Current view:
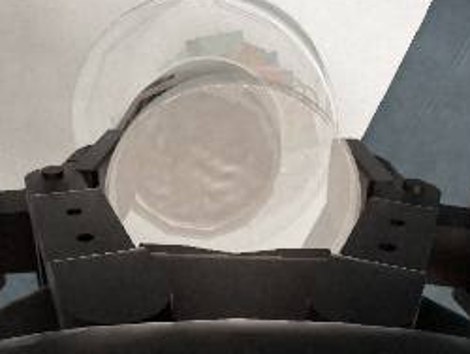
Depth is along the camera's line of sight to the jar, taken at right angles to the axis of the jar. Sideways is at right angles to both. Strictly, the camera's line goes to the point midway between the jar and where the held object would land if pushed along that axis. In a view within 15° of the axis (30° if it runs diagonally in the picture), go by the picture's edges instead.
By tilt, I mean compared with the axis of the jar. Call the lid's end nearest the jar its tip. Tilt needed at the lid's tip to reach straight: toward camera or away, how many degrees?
Toward, 2.3°
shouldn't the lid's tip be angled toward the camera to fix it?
yes
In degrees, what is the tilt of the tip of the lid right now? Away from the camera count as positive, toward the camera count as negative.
+2.3°
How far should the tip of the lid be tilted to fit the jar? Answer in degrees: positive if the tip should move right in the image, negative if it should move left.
+4.9°
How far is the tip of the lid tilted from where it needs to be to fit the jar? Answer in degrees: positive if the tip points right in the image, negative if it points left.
-4.9°
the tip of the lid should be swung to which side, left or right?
right
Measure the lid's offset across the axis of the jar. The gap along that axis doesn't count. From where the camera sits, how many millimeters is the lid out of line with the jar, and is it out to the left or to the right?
13.0 mm, to the right
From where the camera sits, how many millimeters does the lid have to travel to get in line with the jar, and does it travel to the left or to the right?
13.0 mm, to the left
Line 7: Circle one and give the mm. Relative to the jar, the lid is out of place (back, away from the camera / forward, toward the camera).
Forward, toward the camera, 9.4 mm
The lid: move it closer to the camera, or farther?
Farther
